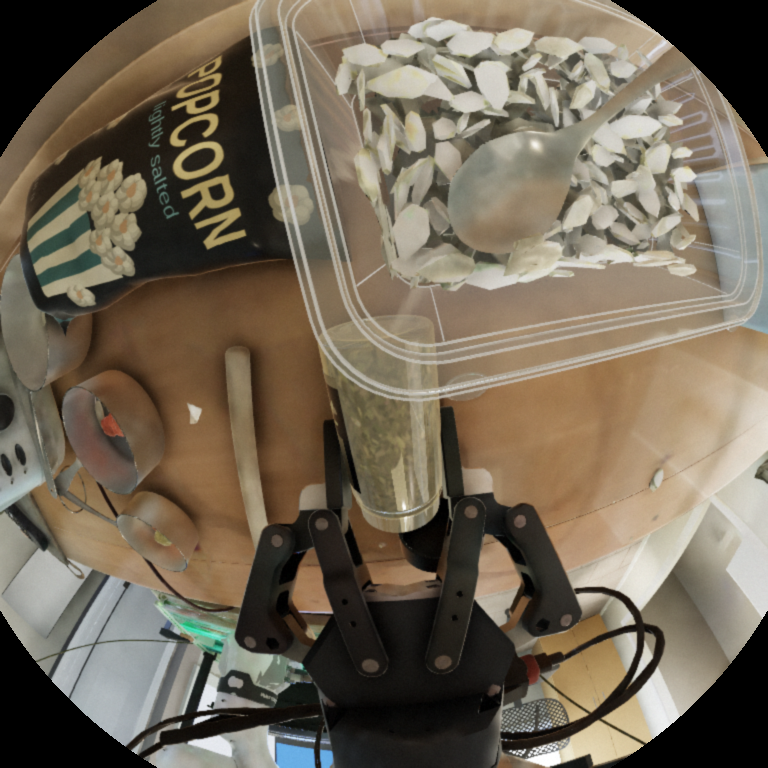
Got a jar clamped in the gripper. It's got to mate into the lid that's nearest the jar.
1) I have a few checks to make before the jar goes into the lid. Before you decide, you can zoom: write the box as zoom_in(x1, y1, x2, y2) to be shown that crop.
zoom_in(280, 290, 550, 560)
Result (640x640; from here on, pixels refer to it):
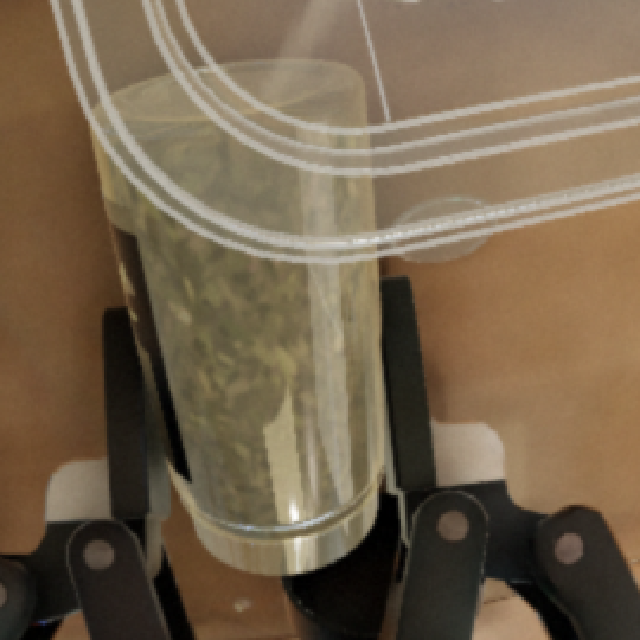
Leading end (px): [285, 504]
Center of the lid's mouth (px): [384, 558]
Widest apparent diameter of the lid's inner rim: 196 px
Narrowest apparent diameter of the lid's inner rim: 138 px
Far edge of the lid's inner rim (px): [374, 495]
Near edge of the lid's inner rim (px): [395, 633]
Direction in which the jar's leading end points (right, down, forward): [0.13, 0.91, 0.39]
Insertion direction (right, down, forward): [0.13, 0.94, 0.33]
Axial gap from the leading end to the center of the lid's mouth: 16.1 mm
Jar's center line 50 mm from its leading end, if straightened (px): [255, 286]
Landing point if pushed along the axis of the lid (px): [292, 558]
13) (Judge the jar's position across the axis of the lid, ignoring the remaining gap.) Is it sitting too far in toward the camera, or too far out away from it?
Too far out away from it
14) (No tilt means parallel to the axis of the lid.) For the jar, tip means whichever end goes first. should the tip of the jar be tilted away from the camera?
no
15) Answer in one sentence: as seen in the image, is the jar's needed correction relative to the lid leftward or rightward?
Its needed correction is rightward.
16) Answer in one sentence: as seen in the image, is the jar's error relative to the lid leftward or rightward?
Its error is leftward.
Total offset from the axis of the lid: 19.9 mm
